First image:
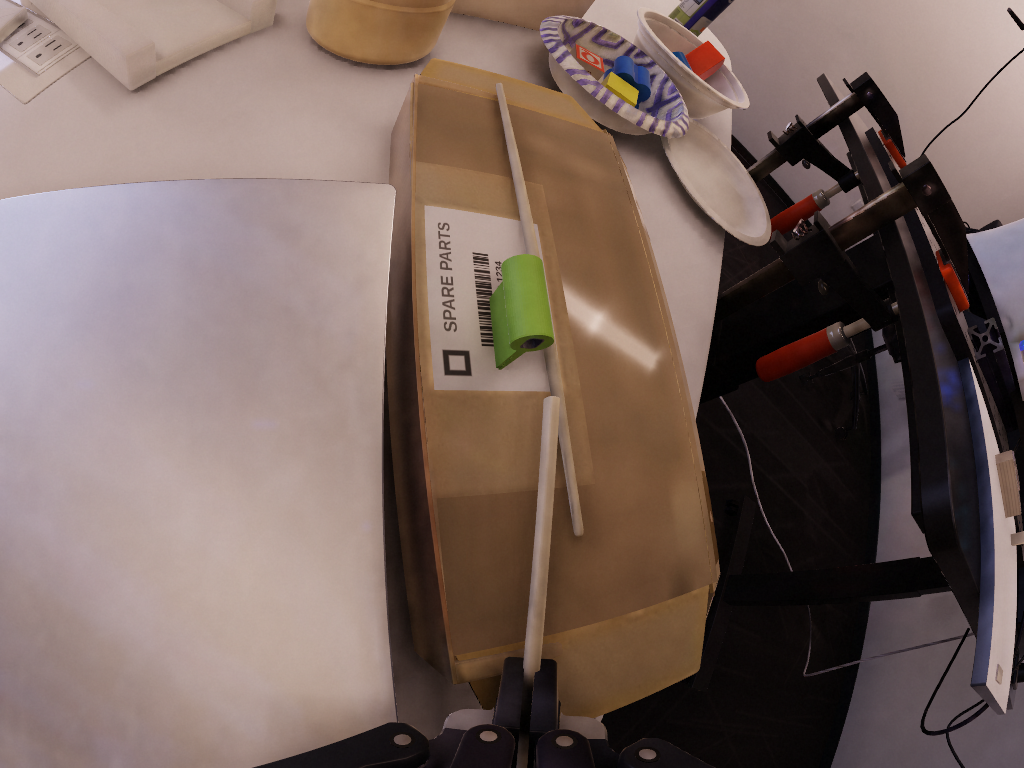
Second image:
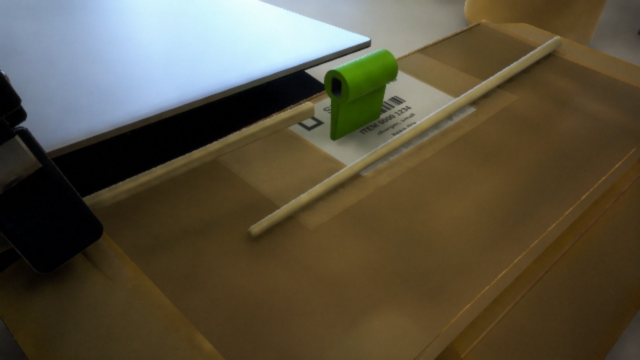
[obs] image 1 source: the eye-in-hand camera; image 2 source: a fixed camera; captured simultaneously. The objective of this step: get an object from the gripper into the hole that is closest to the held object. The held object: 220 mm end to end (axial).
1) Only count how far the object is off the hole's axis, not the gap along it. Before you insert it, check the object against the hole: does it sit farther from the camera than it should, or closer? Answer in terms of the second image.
Closer

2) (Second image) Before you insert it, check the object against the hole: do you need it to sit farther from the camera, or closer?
Farther

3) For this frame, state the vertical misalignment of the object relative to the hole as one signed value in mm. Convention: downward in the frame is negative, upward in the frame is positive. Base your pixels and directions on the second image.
-3.5 mm

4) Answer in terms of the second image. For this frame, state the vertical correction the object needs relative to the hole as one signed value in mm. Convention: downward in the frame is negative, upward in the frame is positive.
+3.5 mm

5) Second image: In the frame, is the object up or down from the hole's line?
It's down from the line in the frame.

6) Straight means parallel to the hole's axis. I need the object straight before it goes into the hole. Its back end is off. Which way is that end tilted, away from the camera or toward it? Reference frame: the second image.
Away from the camera.

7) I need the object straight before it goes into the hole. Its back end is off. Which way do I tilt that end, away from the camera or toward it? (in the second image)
Toward the camera.

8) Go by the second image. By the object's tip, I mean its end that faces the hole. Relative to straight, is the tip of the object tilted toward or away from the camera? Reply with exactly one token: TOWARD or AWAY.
TOWARD
